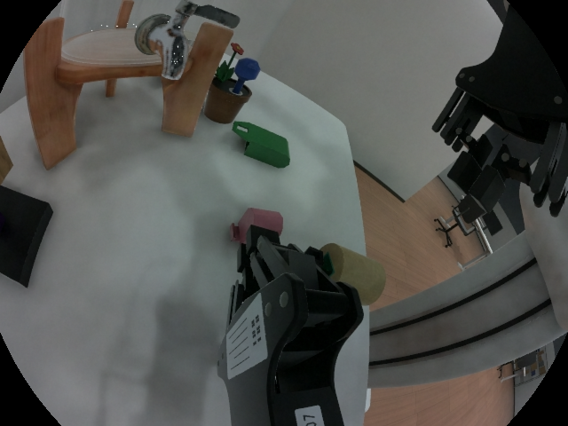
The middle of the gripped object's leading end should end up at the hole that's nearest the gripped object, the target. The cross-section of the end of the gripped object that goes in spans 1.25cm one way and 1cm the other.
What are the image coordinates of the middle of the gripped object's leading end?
[319, 262]

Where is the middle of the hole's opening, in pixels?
[324, 268]

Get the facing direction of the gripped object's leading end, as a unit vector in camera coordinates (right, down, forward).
[0.89, 0.41, 0.20]

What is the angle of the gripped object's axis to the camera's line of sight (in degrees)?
64°

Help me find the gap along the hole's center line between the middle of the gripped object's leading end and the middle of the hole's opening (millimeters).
2 mm

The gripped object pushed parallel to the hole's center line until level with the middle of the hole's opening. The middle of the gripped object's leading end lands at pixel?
[322, 263]

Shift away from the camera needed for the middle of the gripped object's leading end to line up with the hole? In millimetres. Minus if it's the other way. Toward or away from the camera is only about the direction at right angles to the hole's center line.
-5

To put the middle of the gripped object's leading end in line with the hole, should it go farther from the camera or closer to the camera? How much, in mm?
closer, 5 mm

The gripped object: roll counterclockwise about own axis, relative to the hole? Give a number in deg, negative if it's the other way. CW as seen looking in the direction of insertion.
-7

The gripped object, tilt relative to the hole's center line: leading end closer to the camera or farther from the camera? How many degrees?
closer, 8°
